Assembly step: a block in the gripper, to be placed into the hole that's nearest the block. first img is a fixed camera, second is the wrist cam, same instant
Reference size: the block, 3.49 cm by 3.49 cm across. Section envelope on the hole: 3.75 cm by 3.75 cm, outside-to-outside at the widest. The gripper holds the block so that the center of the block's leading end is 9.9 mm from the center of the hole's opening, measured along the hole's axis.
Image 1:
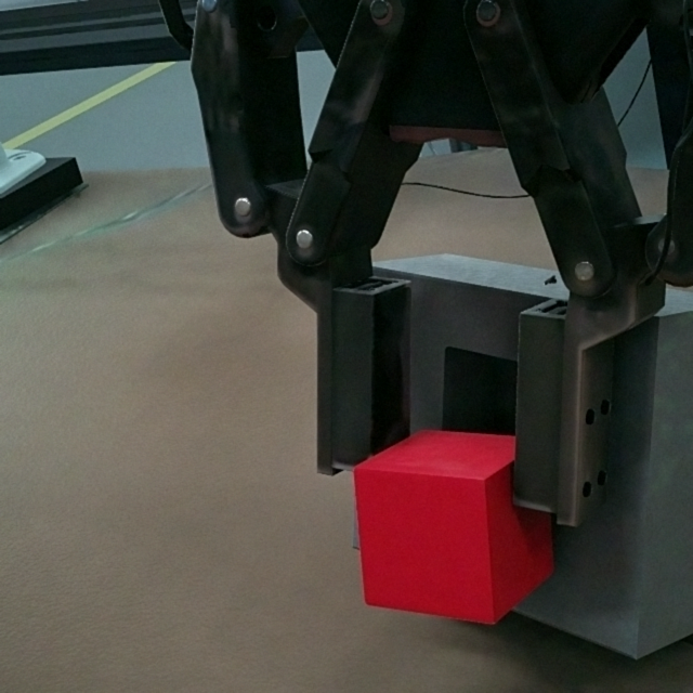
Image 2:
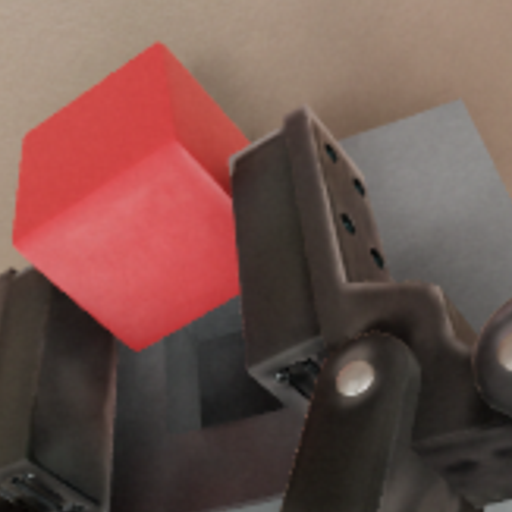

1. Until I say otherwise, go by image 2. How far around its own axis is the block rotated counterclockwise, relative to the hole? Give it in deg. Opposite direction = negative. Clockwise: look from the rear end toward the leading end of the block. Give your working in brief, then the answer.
Across its leading end, its midline runs from (131, 294) to (277, 204)
Matched to the hole, that would run from (131, 288) to (278, 209)
So it's rolled about 5° counterclockwise
=> 5

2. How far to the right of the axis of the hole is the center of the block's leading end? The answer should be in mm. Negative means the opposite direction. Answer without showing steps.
-2.6

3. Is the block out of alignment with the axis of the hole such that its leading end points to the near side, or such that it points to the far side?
near side

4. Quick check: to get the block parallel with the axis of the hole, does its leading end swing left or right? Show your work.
Leading end at (202, 251)
30 mm back along its center line: (105, 153)
If it were straight, that would be at (146, 140)
The difference has a component of 43.6 px left
At about 5.67 px/mm, that's 43.6 / 5.67 = 7.7 mm
Its rear end leans asin(7.7 / 30) = 15° that way, so its leading end points right
=> left

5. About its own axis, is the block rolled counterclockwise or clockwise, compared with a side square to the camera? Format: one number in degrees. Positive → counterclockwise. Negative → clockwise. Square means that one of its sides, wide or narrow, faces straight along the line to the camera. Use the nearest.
-22

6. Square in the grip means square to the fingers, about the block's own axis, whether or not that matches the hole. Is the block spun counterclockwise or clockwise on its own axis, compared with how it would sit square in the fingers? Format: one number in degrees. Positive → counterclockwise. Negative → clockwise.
6

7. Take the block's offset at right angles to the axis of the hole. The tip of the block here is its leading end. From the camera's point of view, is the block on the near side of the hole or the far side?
The far side.

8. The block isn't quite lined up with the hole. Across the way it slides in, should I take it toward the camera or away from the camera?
toward
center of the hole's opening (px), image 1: (495, 428)
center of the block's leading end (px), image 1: (487, 499)
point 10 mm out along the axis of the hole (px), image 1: (469, 435)
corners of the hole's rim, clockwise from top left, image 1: (445, 345), (557, 370), (549, 516), (440, 481)
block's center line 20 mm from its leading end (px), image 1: (450, 524)
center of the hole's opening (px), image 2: (258, 331)
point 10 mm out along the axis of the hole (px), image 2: (243, 300)
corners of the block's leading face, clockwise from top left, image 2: (128, 239), (262, 153), (295, 264), (135, 356)
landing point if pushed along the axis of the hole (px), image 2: (218, 282)
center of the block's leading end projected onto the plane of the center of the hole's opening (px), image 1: (513, 491)
